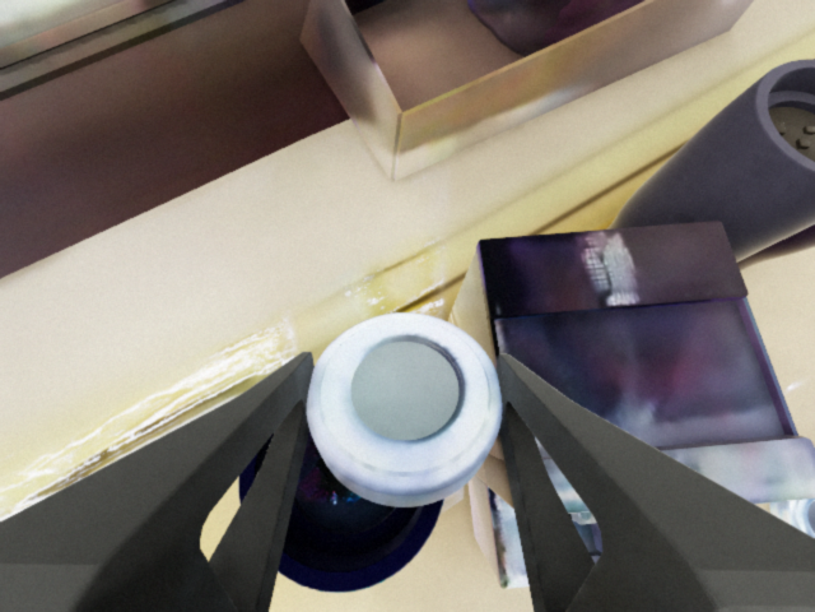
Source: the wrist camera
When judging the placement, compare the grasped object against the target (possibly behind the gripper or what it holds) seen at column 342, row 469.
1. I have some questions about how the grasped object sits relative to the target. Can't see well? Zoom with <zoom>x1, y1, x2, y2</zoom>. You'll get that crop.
<zoom>190, 152, 650, 612</zoom>
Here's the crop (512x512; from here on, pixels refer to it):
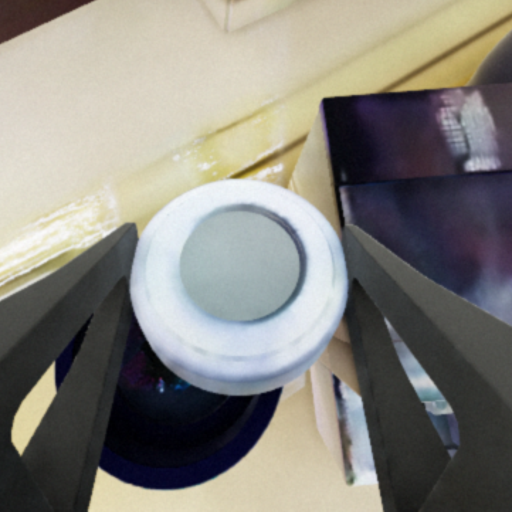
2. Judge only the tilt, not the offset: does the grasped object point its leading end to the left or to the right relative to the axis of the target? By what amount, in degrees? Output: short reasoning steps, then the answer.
Leading end at [239, 283]
10 mm back along its center line: [239, 268]
If it were straight, that would be at [238, 282]
The difference has a component of 0.6 px to the right
At about 3.58 px/mm, that's 0.6 / 3.58 = 0.2 mm
Its tail end leans asin(0.2 / 10) = 1° that way, so its leading end points to the left
Answer: Left, 1 deg
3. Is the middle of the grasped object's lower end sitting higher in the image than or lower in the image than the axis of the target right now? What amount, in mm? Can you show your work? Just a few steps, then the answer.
Leading end at [239, 283], target at [169, 354]
Gap along the axis ≈ 14.2 mm
Pushed straight in, it lands at [239, 284]
Its miss has a component of 69.2 px toward the top of the picture
Scale that way ≈ 3.26 px/mm
Offset = 69.2 / 3.26 = 21.2 mm
Answer: Higher, 21.2 mm
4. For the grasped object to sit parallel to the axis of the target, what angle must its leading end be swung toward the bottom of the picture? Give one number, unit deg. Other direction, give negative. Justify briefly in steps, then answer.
Leading end at [239, 283]
10 mm back along its center line: [239, 268]
If it were straight, that would be at [238, 282]
The difference has a component of 14.7 px toward the top of the picture
At about 3.7 px/mm, that's 14.7 / 3.7 = 4.0 mm
Its tail end leans asin(4.0 / 10) = 24° that way, so its leading end points toward the bottom of the picture
Answer: -24
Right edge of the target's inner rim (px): [267, 354]
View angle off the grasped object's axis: 25 deg
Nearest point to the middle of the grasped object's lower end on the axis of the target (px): [161, 361]
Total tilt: 23 deg
